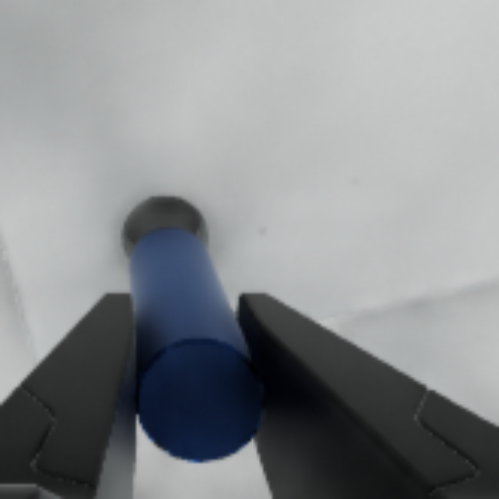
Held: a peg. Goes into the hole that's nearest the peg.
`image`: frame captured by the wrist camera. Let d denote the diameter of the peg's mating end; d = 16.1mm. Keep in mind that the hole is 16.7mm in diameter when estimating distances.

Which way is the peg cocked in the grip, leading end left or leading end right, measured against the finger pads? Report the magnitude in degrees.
Right, 1 degree
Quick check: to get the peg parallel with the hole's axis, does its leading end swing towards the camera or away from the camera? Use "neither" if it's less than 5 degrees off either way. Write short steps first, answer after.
If it were straight, the peg would be seen about 19° from end-on
It's seen about 19° from end-on
Its tail end leans 19 - 19 = 0°
Final answer: neither
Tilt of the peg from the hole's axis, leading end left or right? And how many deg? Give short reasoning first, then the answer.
Leading end at (169, 266)
50 mm back along its center line: (200, 401)
If it were straight, that would be at (199, 404)
The difference has a component of 1.2 px right
At about 8.15 px/mm, that's 1.2 / 8.15 = 0.1 mm
Its tail end leans asin(0.1 / 50) = 0° that way
Final answer: 0 degrees
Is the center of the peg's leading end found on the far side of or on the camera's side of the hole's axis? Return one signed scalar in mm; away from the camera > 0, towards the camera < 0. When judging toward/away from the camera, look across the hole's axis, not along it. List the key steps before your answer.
Leading end at (169, 266), hole at (165, 237)
Gap along the axis ≈ 2.5 mm
Pushed straight in, it lands at (168, 261)
Its miss has a component of 24.2 px away from the camera
Scale that way ≈ 4.98 px/mm
Offset = 24.2 / 4.98 = 4.9 mm
Final answer: +4.9
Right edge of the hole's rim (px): (207, 229)
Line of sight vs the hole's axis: 17 degrees
